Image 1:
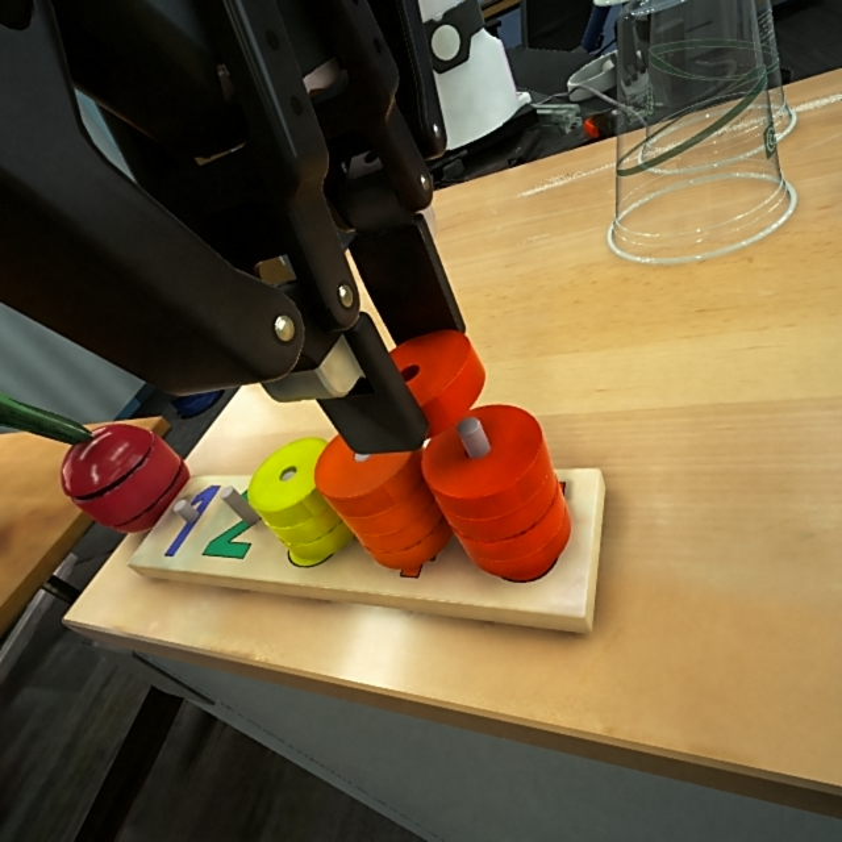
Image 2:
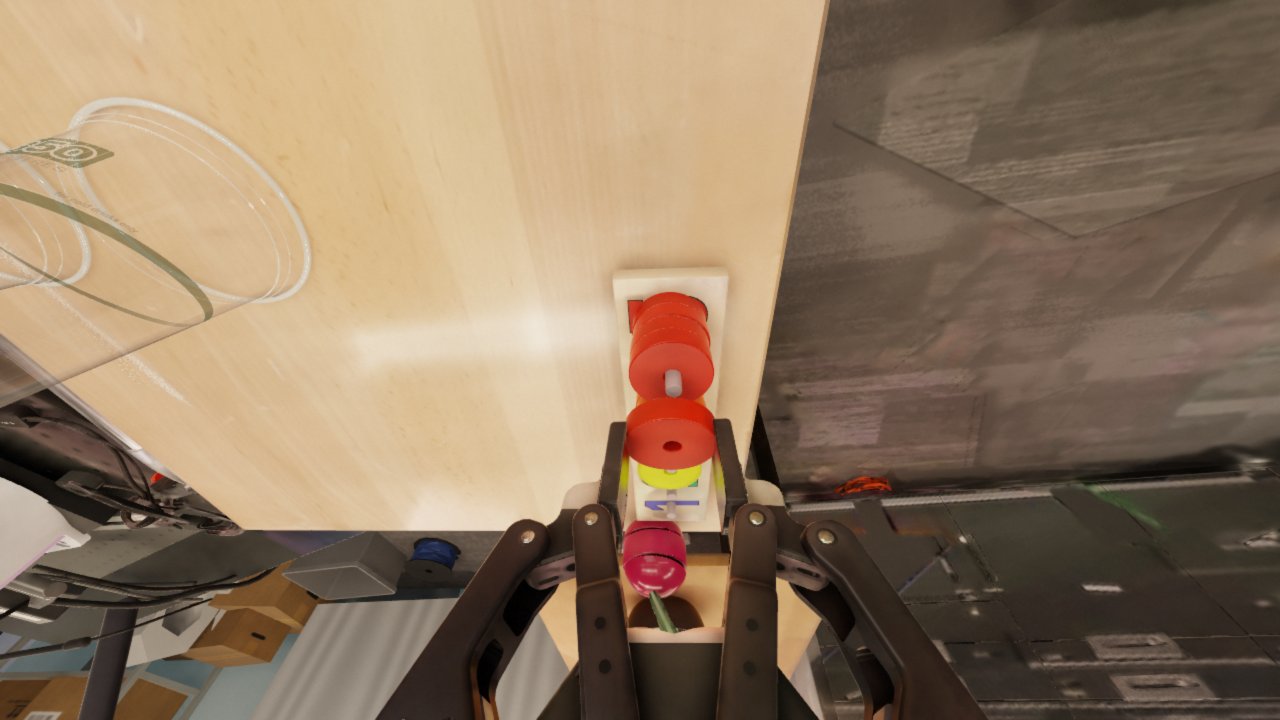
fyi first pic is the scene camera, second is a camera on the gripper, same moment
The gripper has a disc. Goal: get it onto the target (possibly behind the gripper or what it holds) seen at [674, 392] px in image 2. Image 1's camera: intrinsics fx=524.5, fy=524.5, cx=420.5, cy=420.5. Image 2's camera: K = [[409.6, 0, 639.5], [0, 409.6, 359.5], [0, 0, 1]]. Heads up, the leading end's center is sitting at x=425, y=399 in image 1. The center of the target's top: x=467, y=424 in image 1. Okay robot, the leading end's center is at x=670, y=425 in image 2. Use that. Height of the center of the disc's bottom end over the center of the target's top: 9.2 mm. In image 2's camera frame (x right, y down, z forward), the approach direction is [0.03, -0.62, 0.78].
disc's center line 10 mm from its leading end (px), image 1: x=408, y=372
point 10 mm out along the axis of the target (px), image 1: x=455, y=398
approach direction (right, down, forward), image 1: [0.38, 0.70, 0.60]
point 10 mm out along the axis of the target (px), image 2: x=674, y=409
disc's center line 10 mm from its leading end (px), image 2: x=670, y=446
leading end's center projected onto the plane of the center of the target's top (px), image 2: x=669, y=409
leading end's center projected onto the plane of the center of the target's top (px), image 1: x=437, y=422
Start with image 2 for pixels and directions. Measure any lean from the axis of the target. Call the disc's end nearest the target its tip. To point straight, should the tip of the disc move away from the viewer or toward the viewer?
away
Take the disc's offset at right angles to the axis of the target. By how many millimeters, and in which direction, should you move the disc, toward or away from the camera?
9.8 mm toward the camera
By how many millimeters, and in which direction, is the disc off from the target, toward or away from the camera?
9.8 mm away from the camera
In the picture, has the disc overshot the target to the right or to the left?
It has overshot to the left.
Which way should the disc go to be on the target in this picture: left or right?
right
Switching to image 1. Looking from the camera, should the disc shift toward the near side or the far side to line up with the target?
Near side
